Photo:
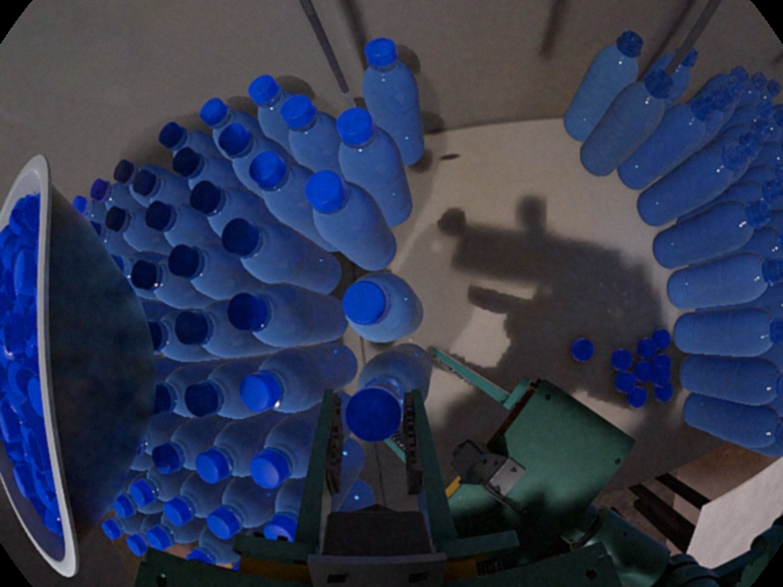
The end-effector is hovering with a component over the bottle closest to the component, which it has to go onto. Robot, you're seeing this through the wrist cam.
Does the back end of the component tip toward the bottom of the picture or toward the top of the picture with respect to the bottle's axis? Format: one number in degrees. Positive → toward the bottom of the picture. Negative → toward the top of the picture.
-8.7
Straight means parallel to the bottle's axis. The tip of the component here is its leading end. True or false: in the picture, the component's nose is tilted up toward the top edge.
False
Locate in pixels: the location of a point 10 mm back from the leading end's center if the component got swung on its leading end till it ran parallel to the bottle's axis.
[369, 417]
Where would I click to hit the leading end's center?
[373, 412]
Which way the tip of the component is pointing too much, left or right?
It points too much to the left.
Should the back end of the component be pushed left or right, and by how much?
Left, 11.4°
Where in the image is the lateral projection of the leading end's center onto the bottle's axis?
[369, 417]
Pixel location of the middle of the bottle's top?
[379, 404]
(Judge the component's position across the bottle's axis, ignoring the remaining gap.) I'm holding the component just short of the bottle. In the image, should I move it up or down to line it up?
down
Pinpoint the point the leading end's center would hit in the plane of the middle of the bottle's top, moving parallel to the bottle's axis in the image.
[382, 400]
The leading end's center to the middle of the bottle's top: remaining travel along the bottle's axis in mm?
28 mm
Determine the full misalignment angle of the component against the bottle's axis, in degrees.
14.4°
